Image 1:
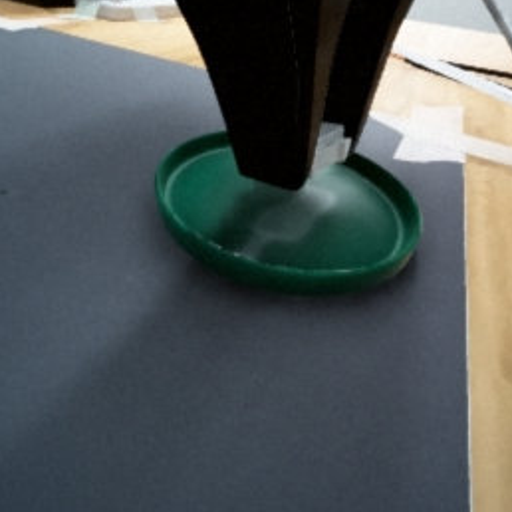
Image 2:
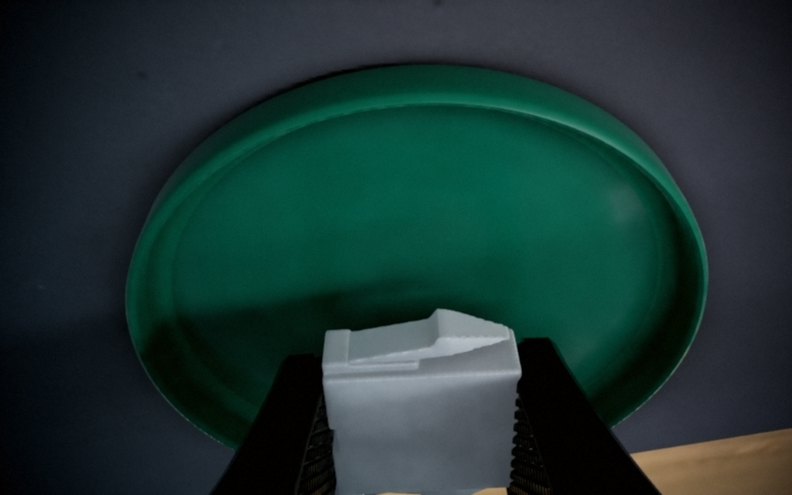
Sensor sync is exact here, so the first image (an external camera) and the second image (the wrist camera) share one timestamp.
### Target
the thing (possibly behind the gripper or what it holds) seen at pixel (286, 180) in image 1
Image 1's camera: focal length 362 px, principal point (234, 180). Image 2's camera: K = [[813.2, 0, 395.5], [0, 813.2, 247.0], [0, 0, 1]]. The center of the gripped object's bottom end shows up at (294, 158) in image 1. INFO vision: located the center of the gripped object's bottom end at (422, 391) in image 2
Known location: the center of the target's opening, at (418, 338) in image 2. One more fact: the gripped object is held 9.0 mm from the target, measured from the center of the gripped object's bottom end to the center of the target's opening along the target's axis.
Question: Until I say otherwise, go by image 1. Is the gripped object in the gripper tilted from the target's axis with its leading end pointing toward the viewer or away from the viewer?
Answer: toward

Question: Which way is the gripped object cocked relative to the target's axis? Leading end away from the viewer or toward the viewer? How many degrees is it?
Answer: toward, 4 degrees

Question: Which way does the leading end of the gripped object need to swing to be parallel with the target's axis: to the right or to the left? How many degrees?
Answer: left, 11 degrees

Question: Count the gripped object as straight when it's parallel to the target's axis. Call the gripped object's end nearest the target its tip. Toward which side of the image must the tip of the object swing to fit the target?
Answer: Left

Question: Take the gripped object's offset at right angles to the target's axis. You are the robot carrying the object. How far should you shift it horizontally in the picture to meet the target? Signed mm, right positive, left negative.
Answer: -1.1 mm

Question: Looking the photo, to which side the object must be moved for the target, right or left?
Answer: Left

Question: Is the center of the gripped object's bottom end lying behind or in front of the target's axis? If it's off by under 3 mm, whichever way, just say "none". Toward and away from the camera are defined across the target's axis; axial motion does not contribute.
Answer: none
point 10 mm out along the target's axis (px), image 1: (291, 153)
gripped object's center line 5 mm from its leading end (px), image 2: (424, 415)
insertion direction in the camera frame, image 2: [-0.04, -0.69, 0.73]
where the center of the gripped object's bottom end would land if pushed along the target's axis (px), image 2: (419, 343)
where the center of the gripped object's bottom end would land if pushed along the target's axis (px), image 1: (289, 181)

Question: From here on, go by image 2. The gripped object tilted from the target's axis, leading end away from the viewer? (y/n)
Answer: yes

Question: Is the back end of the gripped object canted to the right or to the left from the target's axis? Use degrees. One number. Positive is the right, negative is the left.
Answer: -1
